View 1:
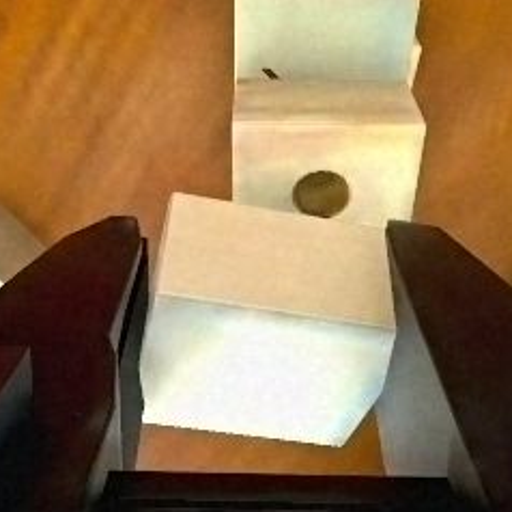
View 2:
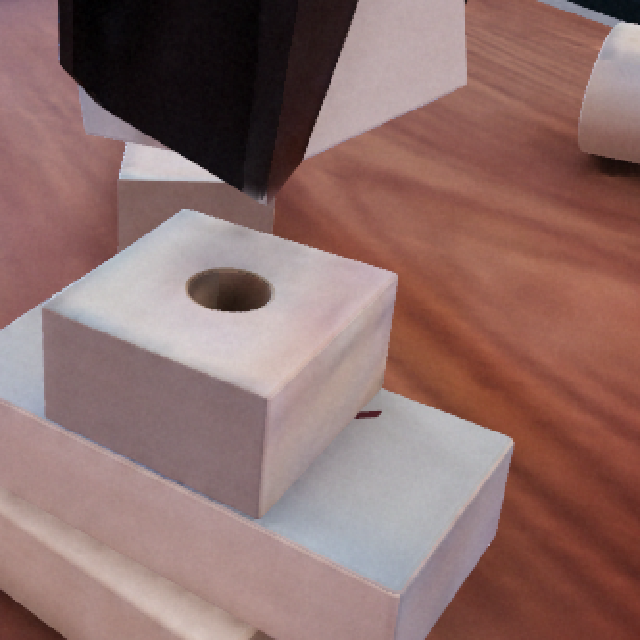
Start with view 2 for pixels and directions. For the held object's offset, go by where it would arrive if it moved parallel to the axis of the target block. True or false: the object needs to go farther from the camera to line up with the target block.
False
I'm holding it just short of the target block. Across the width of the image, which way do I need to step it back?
To the left.
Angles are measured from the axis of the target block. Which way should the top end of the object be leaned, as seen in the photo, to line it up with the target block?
Right
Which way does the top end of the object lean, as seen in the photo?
Left
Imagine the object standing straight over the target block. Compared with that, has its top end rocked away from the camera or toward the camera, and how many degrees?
Away from the camera, 5 degrees.
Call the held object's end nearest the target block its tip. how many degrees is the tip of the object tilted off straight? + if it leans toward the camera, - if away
+5°
